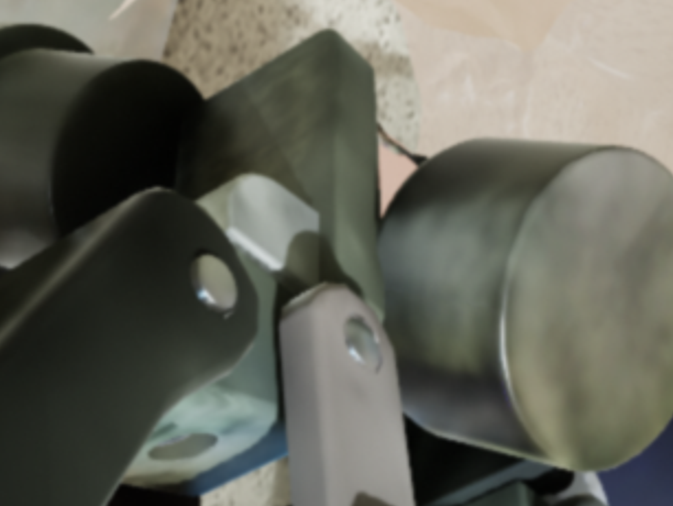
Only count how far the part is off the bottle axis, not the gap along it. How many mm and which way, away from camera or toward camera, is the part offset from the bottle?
14 mm away from the camera.
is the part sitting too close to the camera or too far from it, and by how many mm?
too far from the camera, 14 mm
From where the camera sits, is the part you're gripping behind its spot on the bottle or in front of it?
Behind
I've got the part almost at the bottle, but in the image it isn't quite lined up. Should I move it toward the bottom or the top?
top
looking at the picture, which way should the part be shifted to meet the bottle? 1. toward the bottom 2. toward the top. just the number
2
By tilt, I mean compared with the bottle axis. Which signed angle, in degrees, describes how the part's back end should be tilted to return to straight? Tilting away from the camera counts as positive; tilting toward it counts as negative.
+10.1°
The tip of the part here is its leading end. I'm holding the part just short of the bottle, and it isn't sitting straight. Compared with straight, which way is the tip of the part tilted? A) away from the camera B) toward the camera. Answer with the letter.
A
